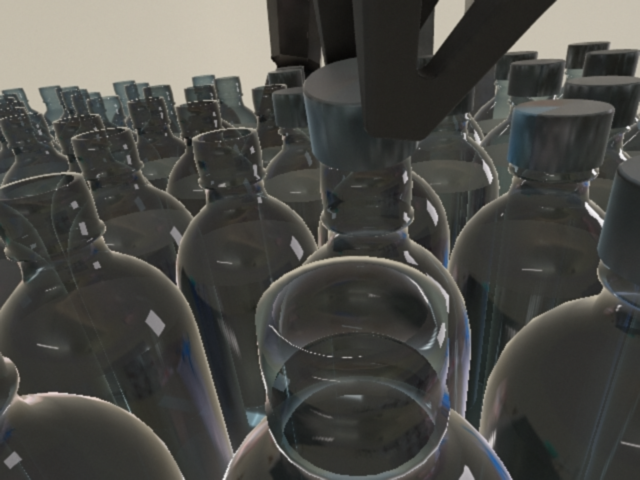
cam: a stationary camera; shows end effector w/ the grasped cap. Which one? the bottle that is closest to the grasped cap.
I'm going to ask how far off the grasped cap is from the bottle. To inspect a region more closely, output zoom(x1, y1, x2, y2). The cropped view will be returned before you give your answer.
zoom(280, 50, 450, 220)
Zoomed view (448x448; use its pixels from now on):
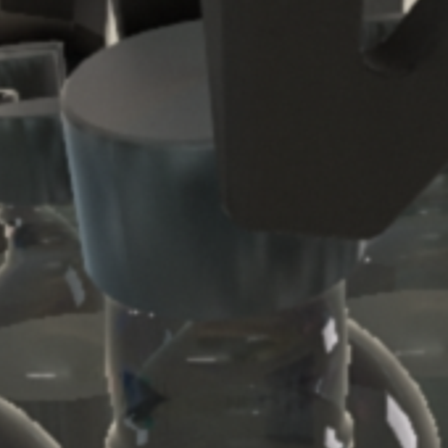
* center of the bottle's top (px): (223, 285)
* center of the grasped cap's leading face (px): (222, 241)
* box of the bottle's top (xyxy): [103, 253, 345, 323]
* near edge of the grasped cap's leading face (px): (226, 320)
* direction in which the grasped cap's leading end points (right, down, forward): [0.13, 0.73, 0.67]
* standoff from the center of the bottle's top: 4.6 mm
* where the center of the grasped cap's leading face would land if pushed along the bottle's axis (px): (224, 286)

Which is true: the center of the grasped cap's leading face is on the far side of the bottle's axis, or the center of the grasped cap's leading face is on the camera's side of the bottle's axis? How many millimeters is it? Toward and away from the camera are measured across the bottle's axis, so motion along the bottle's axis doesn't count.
0.5 mm to the camera's side

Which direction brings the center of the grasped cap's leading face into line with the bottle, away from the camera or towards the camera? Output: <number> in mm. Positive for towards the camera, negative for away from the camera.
-0.5

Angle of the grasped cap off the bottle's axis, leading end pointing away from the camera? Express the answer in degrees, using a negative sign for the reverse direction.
16

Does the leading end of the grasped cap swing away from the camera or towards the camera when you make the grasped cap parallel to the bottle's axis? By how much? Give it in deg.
16° towards
